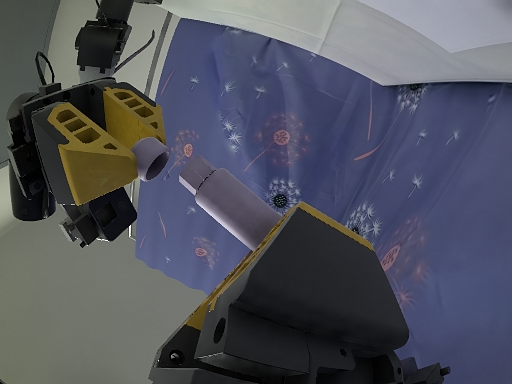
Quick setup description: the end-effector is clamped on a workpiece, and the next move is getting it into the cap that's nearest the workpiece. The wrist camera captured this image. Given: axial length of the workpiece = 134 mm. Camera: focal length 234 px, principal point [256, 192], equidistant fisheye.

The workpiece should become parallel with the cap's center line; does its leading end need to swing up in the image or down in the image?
down
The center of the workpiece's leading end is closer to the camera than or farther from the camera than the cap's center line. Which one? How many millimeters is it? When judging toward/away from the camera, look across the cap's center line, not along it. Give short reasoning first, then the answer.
Leading end at [190, 168], cap at [157, 166]
Gap along the axis ≈ 15.9 mm
Pushed straight in, it lands at [167, 150]
Its miss has a component of 2.0 px closer to the camera
Scale that way ≈ 0.69 px/mm
Offset = 2.0 / 0.69 = 2.9 mm
Answer: closer, 2.9 mm
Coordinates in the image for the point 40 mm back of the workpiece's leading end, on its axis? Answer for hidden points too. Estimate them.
[251, 221]
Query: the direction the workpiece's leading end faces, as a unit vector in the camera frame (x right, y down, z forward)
[-0.77, -0.64, 0.06]
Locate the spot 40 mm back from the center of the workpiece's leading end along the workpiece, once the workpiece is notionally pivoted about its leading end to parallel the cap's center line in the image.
[254, 217]
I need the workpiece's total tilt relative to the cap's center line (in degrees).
6°
